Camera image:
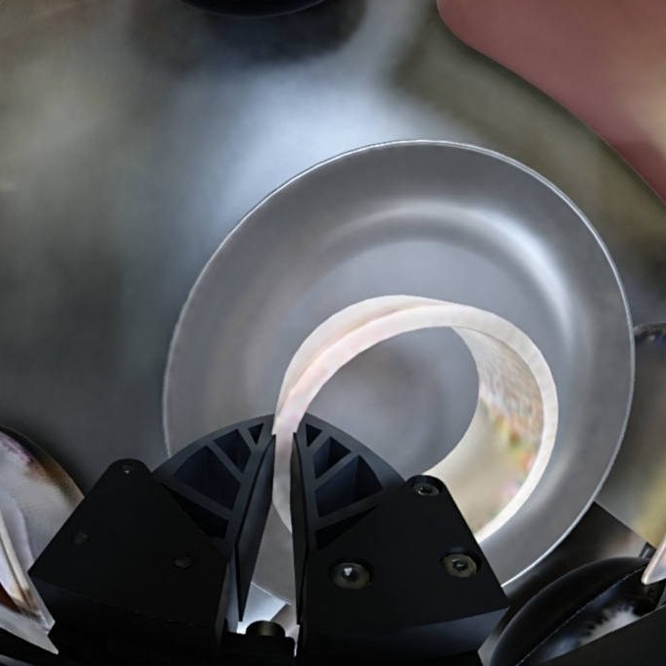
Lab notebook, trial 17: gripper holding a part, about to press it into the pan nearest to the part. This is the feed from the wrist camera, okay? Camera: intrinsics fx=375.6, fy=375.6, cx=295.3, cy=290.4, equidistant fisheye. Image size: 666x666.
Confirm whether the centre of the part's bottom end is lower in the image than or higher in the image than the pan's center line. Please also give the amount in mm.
11.2 mm higher
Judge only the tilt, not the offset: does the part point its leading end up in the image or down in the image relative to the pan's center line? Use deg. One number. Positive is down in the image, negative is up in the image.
-3.3
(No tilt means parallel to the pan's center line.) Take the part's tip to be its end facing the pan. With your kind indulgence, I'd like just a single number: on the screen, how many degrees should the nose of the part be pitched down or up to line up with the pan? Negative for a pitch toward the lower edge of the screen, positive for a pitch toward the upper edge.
-3.3°
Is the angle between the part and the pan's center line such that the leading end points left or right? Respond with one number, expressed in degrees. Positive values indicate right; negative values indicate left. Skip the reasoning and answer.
0.6
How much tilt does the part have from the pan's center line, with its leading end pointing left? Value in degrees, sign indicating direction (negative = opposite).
-0.6
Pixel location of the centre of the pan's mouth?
(452, 422)
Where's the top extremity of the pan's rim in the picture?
(448, 144)
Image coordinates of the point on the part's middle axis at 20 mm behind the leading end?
(405, 424)
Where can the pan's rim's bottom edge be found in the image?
(419, 616)
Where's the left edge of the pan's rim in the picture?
(167, 425)
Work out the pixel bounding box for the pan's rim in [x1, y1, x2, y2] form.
[167, 145, 632, 619]
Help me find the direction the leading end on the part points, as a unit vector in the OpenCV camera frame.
[0.00, -0.03, 1.00]
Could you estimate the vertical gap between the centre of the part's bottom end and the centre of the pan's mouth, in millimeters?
5.1
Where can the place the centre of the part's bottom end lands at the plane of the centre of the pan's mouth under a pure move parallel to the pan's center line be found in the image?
(388, 402)
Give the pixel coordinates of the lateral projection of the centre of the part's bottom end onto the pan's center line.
(457, 425)
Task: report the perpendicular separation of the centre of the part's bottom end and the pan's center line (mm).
32.2
